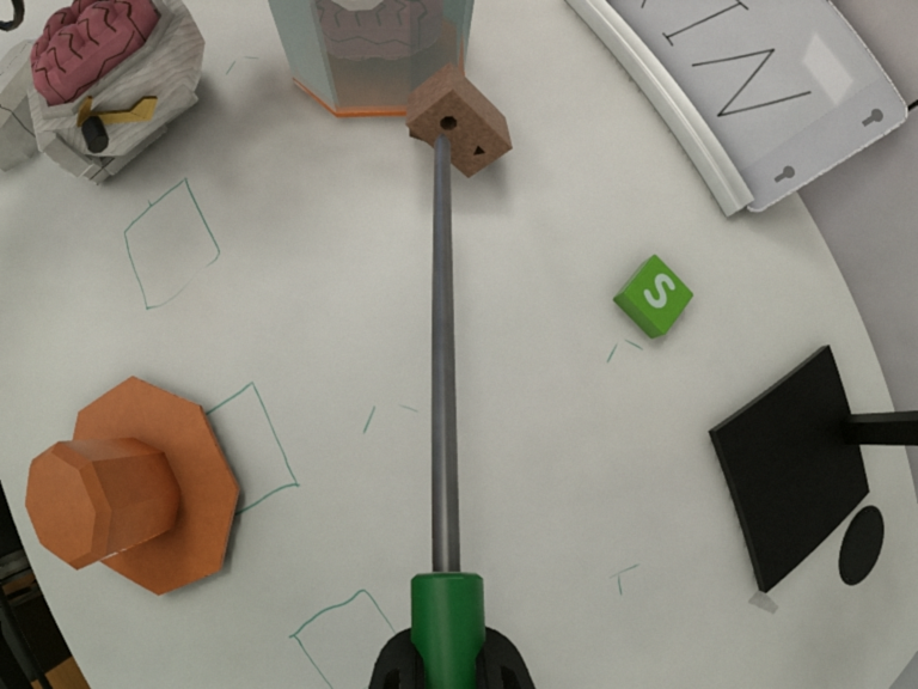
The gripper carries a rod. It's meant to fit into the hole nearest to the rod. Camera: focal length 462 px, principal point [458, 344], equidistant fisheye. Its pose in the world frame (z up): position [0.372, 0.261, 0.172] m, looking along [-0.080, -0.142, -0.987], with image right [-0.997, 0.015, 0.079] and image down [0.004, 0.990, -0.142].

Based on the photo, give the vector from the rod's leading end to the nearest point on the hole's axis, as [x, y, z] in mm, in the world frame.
[-3.0, 0.6, -1.5]
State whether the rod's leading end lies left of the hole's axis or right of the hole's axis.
Left
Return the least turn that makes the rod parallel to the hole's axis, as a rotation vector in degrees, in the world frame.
[0, 0, 1]
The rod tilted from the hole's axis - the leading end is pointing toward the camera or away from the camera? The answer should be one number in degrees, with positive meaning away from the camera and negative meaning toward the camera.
0
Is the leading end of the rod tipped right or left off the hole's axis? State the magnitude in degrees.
1° right
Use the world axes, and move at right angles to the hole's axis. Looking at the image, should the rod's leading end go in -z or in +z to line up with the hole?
-z
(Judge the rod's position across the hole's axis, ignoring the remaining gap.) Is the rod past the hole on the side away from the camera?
No
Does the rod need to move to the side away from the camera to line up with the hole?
Yes
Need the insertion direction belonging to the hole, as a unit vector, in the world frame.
[0.00, -0.92, -0.39]
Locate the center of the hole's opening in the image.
[448, 123]
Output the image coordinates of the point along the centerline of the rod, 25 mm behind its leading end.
[442, 172]
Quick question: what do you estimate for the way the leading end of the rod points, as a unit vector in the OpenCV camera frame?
[-0.03, -0.85, 0.52]
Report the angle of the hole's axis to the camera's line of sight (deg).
32
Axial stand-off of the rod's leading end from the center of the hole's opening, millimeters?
12 mm
